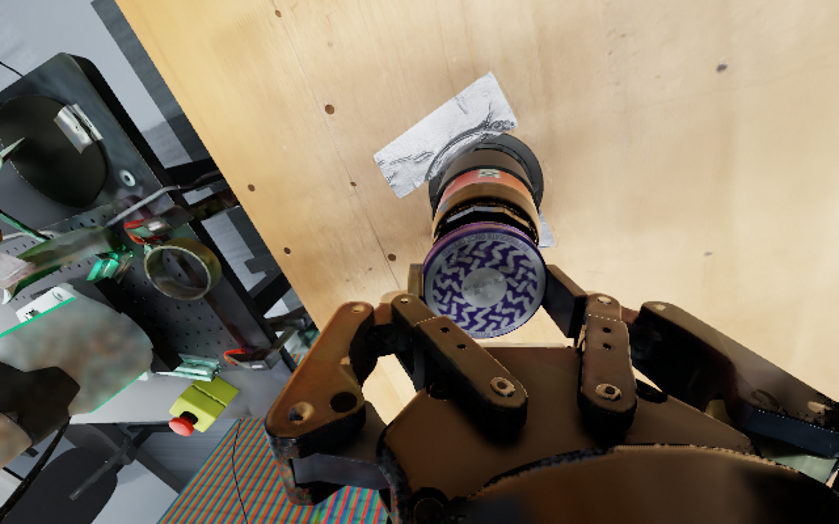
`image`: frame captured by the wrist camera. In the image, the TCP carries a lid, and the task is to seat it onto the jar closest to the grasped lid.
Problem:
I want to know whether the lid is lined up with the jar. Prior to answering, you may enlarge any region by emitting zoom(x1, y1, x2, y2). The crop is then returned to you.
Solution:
zoom(380, 190, 580, 390)
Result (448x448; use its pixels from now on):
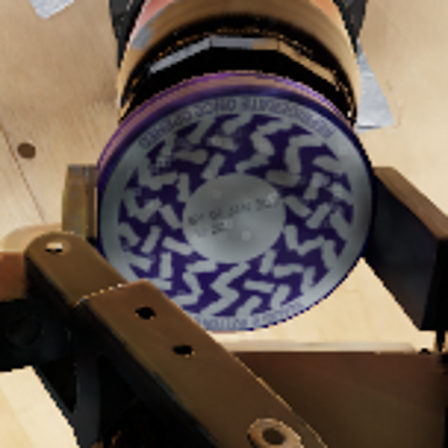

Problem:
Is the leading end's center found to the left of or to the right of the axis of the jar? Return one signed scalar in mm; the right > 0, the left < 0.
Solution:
-1.0

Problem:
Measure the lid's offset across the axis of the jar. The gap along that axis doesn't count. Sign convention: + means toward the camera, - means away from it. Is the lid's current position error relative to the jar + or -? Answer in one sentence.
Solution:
The error is -.

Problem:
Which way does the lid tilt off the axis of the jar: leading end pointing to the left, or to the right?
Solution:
Left

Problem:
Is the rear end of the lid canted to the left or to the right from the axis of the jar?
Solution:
Right

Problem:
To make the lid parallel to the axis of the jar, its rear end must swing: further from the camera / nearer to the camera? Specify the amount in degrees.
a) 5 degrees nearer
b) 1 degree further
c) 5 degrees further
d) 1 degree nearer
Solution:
c
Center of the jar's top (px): (232, 157)
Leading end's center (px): (227, 203)
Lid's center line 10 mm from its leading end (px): (234, 223)
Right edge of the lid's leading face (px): (367, 196)
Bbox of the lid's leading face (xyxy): [89, 70, 367, 314]
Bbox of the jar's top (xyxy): [117, 46, 358, 251]
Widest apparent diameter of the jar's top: 242 px
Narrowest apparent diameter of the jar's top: 204 px
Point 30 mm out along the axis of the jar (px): (231, 223)
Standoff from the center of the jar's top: 12.9 mm
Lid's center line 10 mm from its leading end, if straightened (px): (226, 226)
